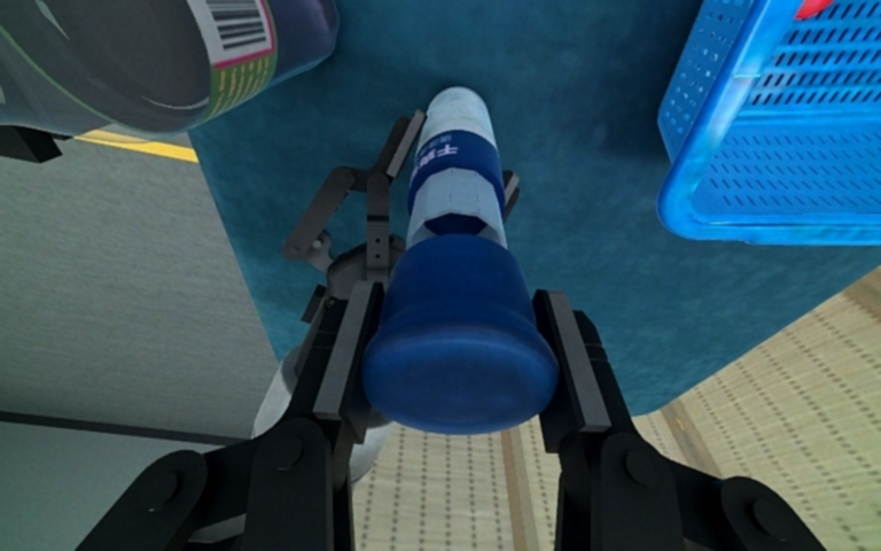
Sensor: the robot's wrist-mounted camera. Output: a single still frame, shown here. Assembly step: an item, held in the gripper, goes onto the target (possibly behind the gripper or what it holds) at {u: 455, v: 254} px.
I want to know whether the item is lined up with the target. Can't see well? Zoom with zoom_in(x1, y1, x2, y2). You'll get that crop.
zoom_in(270, 150, 620, 500)
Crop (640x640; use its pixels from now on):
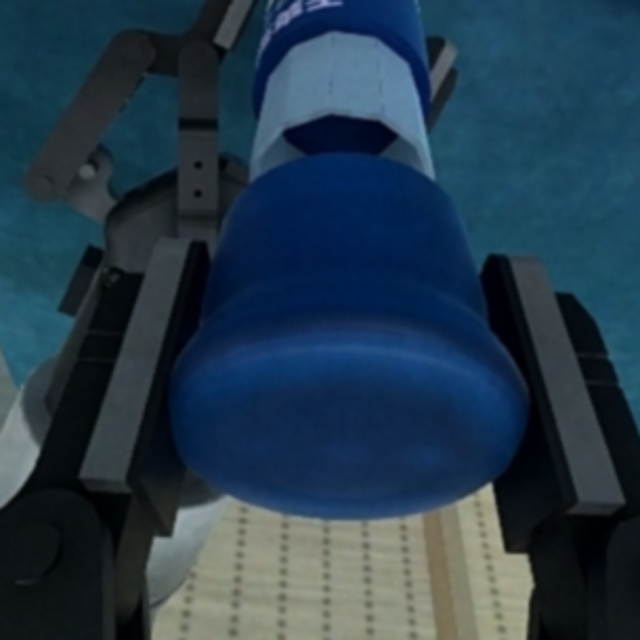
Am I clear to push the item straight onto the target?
Yes. It's lined up and straight, so push it straight on.
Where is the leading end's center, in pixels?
(341, 255)
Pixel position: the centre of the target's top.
(339, 189)
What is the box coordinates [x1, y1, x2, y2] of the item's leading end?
[219, 152, 466, 332]
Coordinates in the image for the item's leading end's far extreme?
(340, 332)
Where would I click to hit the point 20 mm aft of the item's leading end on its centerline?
(342, 343)
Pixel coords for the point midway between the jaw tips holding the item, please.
(343, 303)
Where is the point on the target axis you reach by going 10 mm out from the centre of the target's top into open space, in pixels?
(339, 221)
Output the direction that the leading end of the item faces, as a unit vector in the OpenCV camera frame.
[0.03, -0.65, 0.76]
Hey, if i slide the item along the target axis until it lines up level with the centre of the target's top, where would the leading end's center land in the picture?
(342, 189)
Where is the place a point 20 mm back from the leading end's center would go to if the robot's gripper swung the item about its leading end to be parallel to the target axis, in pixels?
(340, 345)
